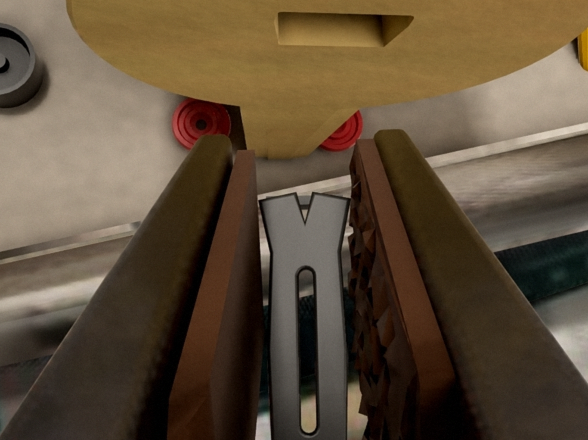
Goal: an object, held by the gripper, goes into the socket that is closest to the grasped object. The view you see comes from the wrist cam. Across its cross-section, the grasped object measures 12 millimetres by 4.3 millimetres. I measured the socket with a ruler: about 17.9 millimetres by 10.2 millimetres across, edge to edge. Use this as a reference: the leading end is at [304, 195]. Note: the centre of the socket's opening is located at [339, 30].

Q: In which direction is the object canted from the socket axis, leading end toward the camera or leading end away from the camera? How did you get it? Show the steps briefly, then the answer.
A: Leading end at [304, 195]
30 mm back along its center line: [308, 433]
If it were straight, that would be at [313, 431]
The difference has a component of 2.0 px toward the camera
At about 1.15 px/mm, that's 2.0 / 1.15 = 1.7 mm
Its rear end leans asin(1.7 / 30) = 3° that way, so its leading end points away from the camera
Answer: away
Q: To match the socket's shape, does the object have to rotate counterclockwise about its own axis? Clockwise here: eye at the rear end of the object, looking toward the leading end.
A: no
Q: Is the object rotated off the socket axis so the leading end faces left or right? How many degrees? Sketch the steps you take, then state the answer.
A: Leading end at [304, 195]
30 mm back along its center line: [308, 433]
If it were straight, that would be at [313, 431]
The difference has a component of 4.3 px left
At about 8.12 px/mm, that's 4.3 / 8.12 = 0.5 mm
Its rear end leans asin(0.5 / 30) = 1° that way, so its leading end points right
Answer: right, 1°
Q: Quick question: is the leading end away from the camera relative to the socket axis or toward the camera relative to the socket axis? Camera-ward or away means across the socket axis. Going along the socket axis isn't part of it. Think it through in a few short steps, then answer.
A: Leading end at [304, 195], socket at [339, 30]
Gap along the axis ≈ 21.6 mm
Pushed straight in, it lands at [298, 39]
Its miss has a component of 6.9 px away from the camera
Scale that way ≈ 3.06 px/mm
Offset = 6.9 / 3.06 = 2.3 mm
Answer: away
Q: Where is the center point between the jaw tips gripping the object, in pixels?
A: [304, 239]
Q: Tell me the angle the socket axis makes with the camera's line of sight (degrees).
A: 66°
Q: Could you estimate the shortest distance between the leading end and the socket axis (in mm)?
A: 6.0 mm
